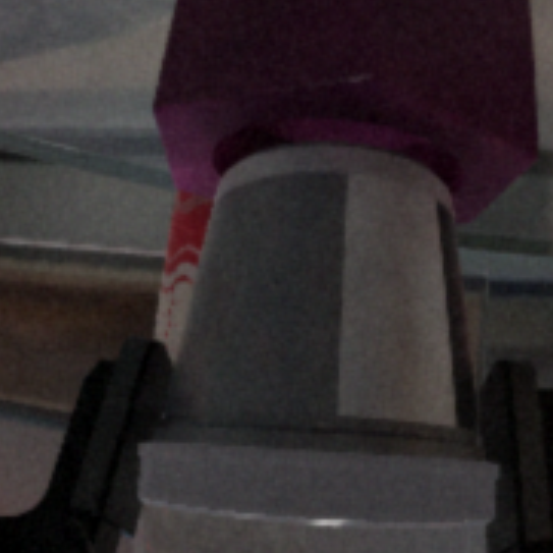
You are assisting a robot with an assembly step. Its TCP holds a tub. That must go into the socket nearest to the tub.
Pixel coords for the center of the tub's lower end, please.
(334, 196)

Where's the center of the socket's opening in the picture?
(336, 175)

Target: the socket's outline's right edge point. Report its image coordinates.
(460, 186)

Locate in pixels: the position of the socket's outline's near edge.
(341, 119)

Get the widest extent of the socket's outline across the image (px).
252 px

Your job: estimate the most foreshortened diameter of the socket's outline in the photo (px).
95 px

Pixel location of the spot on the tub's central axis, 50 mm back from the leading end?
(321, 424)

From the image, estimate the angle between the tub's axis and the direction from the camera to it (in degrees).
64.5 deg

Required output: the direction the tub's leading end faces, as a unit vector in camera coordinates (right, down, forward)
[0.06, -0.92, 0.39]

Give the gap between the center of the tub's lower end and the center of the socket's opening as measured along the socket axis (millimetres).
10 mm

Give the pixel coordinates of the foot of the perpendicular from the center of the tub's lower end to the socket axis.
(333, 212)

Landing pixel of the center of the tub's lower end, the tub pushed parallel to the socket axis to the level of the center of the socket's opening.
(338, 156)

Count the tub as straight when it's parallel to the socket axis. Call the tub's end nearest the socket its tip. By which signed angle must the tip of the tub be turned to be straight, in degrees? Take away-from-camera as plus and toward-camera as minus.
-5.6°

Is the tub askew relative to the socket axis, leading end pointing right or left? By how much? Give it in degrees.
Left, 1.4 deg

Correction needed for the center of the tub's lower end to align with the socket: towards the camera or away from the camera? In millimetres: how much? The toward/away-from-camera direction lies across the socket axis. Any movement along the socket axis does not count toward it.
Away, 12 mm

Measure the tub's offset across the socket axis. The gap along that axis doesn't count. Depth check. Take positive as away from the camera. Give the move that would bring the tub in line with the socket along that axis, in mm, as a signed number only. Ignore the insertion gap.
+12
